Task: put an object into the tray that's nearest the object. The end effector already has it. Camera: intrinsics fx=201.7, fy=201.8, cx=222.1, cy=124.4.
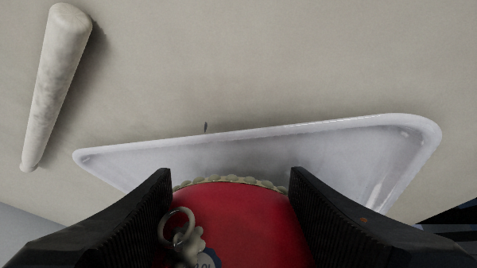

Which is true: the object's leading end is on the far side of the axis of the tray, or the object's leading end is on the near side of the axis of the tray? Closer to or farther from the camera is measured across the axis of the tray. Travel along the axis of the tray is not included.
near side
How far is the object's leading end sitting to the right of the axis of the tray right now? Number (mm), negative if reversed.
0.5
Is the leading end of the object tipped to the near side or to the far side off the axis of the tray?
far side
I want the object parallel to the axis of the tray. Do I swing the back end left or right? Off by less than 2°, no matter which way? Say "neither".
neither
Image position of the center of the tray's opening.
[236, 197]
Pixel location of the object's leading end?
[235, 210]
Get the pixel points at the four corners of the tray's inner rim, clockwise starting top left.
[66, 157], [445, 119], [369, 228], [173, 220]
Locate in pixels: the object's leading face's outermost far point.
[233, 233]
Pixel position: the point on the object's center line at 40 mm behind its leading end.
[231, 264]
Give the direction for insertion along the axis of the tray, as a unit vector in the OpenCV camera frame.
[0.12, -0.77, 0.63]
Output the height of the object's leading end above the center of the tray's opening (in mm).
16.4 mm
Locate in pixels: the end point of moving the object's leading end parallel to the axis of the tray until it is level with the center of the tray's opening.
[237, 191]
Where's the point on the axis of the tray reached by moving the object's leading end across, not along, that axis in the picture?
[234, 214]
